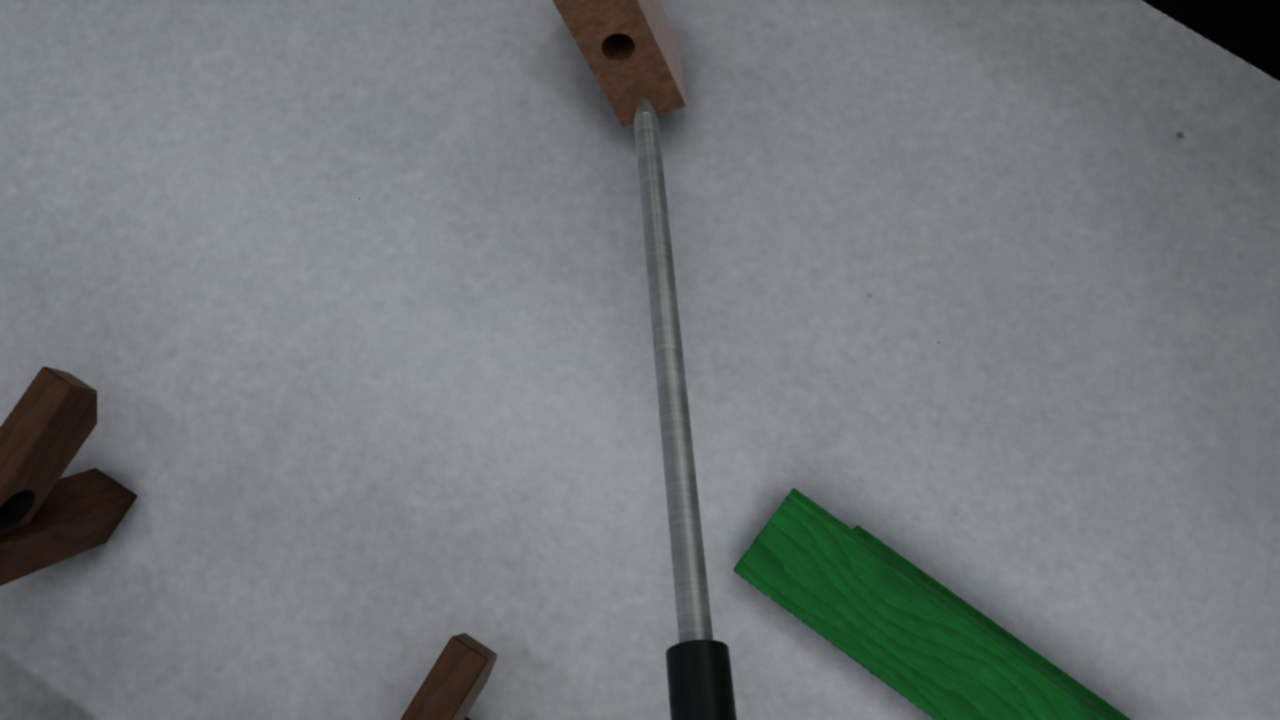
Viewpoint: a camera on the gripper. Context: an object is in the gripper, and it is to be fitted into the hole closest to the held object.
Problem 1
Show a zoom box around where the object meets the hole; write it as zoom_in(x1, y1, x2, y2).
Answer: zoom_in(540, 0, 750, 210)
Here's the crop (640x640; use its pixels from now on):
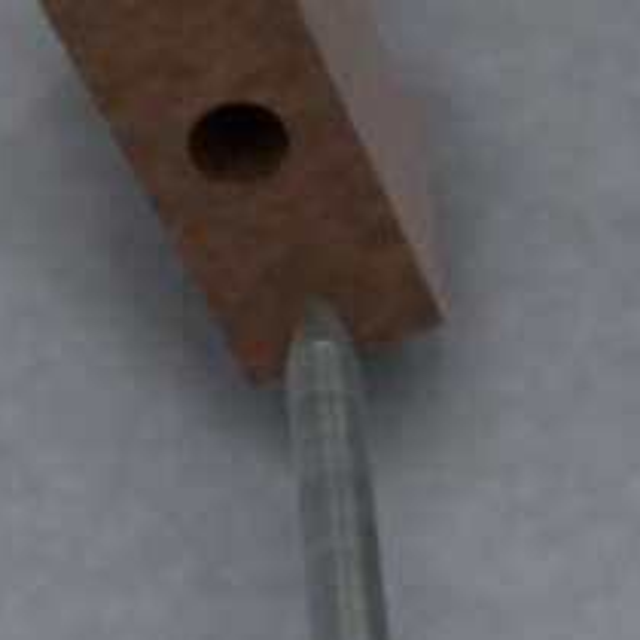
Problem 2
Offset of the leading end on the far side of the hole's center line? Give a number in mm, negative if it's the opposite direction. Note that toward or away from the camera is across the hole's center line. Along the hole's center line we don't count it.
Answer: +3
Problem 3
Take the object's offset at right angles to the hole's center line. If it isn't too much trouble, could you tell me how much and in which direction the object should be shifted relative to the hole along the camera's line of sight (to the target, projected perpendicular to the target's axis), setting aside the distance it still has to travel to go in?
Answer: 3 mm toward the camera
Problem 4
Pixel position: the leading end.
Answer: (317, 310)
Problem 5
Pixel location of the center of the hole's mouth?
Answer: (238, 143)
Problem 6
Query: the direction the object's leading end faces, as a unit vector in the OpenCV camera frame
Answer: [-0.06, -0.83, 0.55]
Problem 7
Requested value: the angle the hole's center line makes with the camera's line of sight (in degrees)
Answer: 39°
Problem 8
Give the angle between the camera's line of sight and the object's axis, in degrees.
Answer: 42°
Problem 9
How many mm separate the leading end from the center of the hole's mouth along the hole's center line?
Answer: 17 mm
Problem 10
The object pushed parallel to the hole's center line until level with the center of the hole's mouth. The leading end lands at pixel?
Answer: (304, 170)
